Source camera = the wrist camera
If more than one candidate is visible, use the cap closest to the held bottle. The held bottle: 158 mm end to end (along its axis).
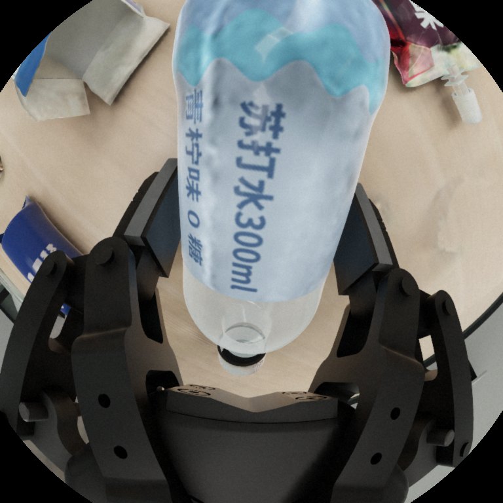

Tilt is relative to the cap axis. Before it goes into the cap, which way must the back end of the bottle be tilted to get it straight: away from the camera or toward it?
The back end must be tilted 3° away from the camera.
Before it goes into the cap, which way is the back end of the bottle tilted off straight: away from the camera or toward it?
The back end is tilted 3° toward the camera.
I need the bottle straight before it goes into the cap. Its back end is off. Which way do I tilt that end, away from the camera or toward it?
Away from the camera.
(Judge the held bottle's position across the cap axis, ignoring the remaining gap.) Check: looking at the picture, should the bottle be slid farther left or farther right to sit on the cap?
Farther left
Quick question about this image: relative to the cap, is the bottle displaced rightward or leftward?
It's displaced rightward.
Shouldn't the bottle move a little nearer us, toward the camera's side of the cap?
Yes
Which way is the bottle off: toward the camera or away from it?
Away from the camera, 2 mm.
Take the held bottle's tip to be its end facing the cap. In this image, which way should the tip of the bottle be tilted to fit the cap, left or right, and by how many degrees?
Right, 2 degrees
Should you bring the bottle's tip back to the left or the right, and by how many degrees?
The right, 2°
